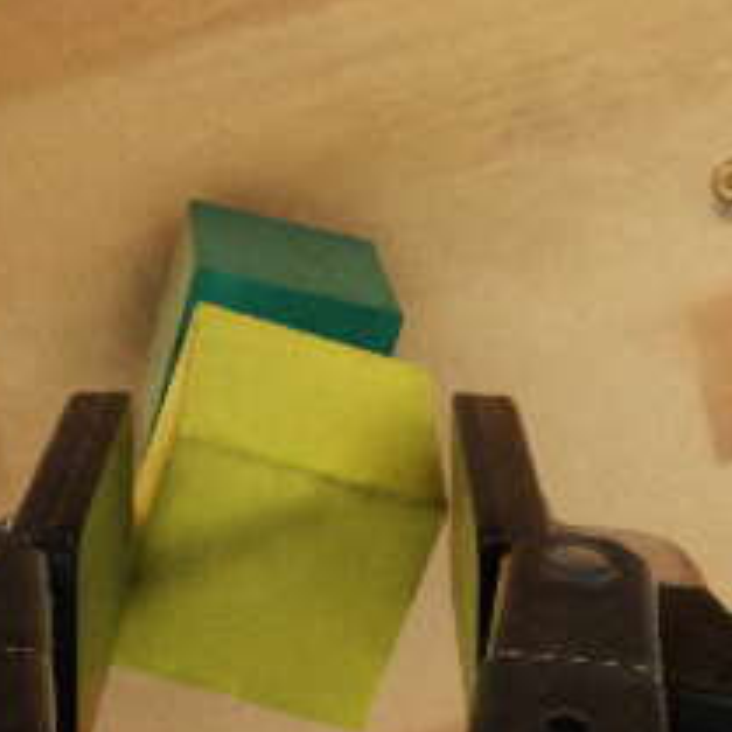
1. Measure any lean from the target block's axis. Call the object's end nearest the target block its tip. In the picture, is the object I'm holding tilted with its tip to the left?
No

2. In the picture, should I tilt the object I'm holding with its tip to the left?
Yes

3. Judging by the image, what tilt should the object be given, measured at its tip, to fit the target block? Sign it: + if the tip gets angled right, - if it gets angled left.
-7°

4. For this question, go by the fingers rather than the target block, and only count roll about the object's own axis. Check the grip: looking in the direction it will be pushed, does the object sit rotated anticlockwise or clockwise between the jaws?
It sits rotated clockwise between the jaws.

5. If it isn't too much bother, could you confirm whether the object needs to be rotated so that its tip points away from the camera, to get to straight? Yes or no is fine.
Yes

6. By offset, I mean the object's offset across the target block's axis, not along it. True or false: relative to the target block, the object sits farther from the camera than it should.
False

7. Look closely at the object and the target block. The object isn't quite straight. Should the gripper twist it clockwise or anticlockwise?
anticlockwise

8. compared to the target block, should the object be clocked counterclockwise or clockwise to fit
counterclockwise

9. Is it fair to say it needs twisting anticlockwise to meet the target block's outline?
Yes
